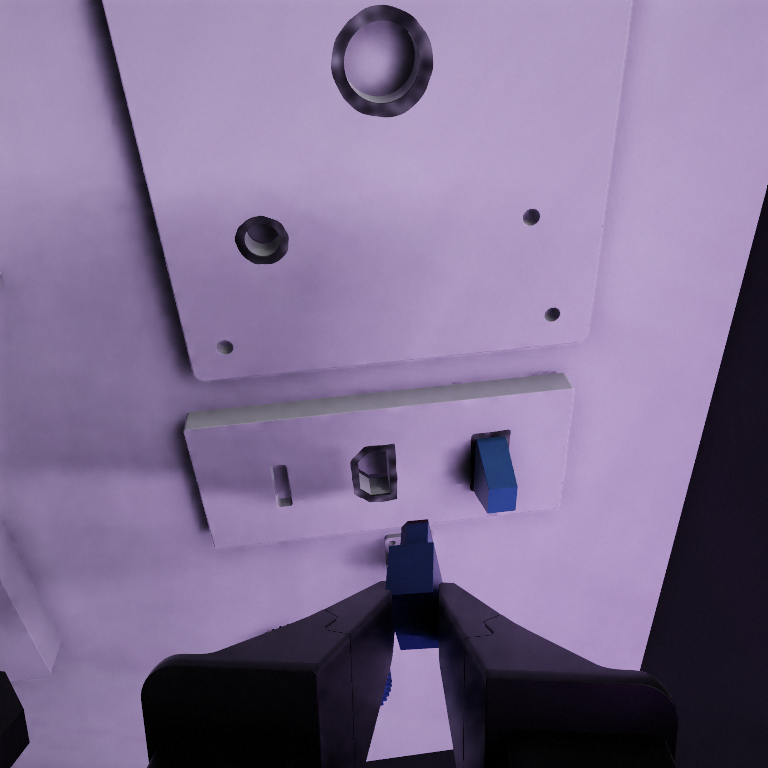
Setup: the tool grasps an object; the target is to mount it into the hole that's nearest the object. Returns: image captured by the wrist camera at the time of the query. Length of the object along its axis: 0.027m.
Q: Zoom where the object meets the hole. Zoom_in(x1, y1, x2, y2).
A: zoom_in(240, 390, 530, 680)
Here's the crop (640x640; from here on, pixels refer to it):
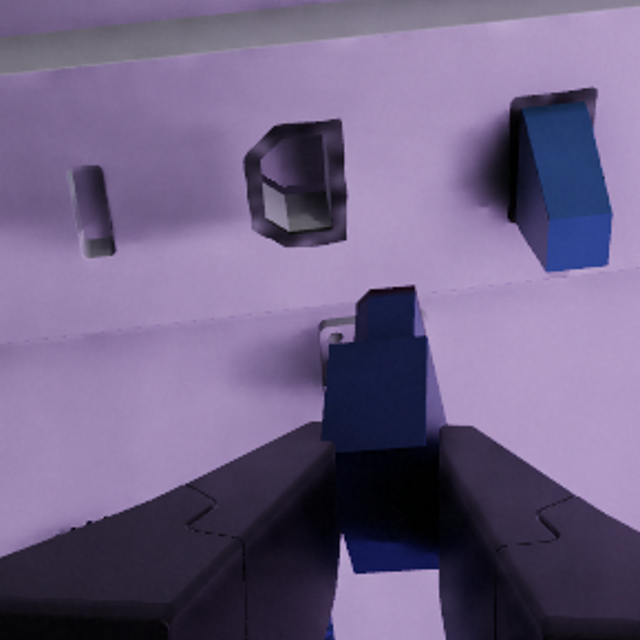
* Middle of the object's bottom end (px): (395, 335)
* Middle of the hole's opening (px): (296, 187)
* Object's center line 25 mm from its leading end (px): (389, 499)
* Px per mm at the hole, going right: 7.1
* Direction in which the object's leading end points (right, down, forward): [0.07, -0.55, 0.83]
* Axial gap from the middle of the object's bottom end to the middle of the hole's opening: 30.2 mm
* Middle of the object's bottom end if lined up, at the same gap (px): (320, 346)
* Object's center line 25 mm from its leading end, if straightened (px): (429, 500)
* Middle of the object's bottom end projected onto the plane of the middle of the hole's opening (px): (362, 177)
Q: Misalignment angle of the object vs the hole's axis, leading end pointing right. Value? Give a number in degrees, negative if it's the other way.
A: 10.3
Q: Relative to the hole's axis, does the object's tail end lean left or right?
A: Left
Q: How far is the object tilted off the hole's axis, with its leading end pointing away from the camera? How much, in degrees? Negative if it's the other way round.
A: 1.8
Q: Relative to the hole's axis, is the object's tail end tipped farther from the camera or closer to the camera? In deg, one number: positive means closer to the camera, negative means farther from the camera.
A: 1.8
